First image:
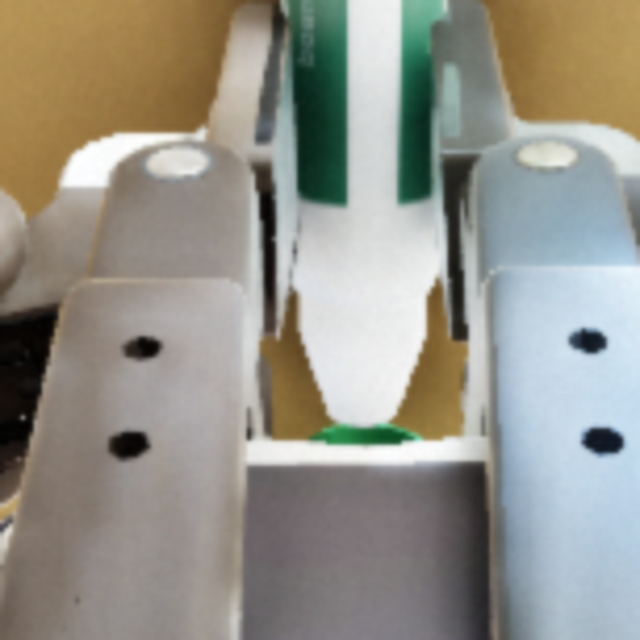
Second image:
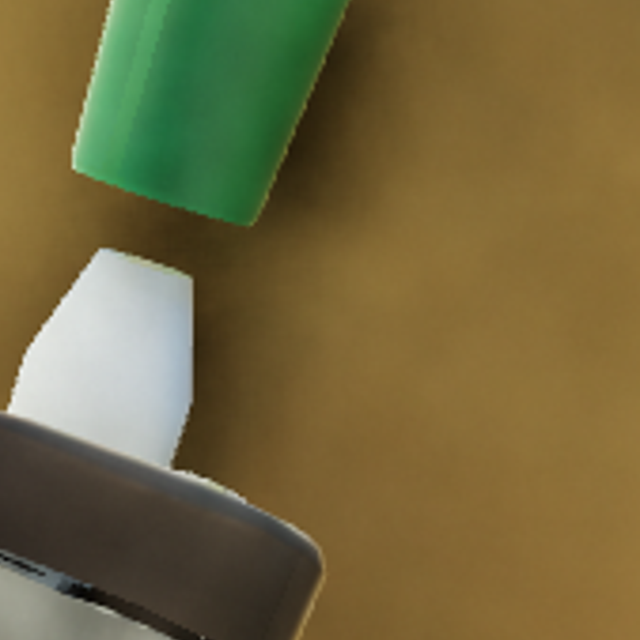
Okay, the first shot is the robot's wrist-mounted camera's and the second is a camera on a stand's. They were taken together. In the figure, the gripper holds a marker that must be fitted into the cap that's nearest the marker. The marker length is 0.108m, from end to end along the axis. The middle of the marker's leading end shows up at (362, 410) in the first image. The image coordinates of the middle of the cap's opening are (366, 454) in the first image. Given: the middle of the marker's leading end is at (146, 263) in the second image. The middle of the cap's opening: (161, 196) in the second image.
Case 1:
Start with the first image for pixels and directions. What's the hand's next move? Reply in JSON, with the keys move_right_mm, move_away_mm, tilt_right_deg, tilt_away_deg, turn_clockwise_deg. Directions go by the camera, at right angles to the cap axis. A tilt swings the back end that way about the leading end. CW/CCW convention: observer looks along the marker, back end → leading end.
{"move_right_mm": 0.5, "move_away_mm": -0.3, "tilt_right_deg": 0, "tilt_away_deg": -1, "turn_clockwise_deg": 0}
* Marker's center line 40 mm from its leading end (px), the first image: (364, 81)
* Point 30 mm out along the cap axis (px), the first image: (368, 218)
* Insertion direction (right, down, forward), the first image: [0.00, 0.95, 0.32]
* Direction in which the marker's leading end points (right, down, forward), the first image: [0.00, 0.95, 0.31]
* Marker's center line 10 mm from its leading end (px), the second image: (109, 376)
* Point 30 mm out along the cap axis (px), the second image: (48, 534)
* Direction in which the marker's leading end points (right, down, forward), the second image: [0.30, -0.94, -0.16]
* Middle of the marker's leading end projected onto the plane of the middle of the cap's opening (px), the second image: (167, 198)
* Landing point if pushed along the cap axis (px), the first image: (361, 453)
